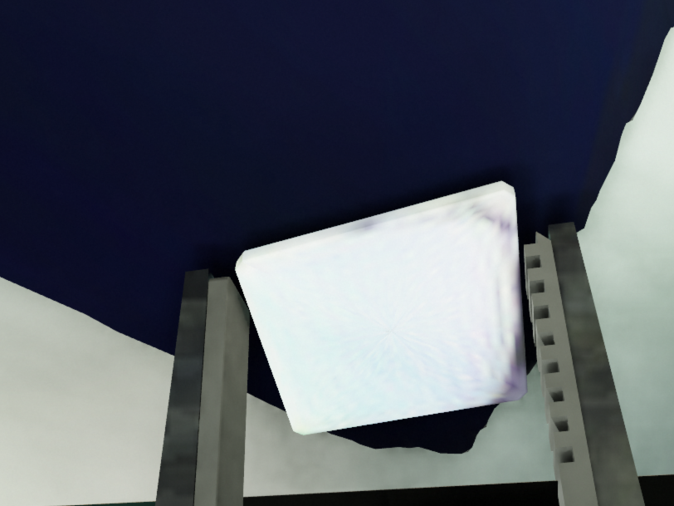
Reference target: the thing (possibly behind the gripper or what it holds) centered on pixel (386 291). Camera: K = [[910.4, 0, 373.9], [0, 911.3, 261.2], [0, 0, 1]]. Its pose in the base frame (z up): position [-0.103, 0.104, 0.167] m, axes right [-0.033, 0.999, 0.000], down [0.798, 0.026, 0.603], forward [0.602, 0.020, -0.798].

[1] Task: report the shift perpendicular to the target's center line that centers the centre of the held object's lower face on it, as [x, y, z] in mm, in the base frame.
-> [-2.1, -1.0, 0.0]
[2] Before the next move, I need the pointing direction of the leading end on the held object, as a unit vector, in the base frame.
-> [0.00, -0.01, -1.00]
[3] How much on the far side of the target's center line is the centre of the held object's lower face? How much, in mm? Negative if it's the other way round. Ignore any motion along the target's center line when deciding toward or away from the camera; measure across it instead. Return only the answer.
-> 2.1
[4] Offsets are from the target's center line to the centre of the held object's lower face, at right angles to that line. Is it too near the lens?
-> No
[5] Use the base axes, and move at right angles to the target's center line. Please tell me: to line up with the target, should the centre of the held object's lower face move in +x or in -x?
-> -x
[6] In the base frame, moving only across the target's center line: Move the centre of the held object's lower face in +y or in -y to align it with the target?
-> -y
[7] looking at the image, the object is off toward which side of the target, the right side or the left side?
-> the right side
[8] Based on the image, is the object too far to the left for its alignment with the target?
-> No
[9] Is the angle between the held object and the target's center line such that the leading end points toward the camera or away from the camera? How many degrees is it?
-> toward, 0.3°
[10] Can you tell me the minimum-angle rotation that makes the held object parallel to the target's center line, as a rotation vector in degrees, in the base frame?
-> [0, 0, 0]
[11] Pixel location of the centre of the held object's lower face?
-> (392, 314)
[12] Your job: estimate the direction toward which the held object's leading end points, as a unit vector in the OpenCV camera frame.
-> [-0.01, -0.61, 0.80]
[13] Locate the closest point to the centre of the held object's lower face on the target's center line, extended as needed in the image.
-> (386, 303)
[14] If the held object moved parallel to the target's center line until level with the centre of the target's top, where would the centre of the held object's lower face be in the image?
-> (392, 301)
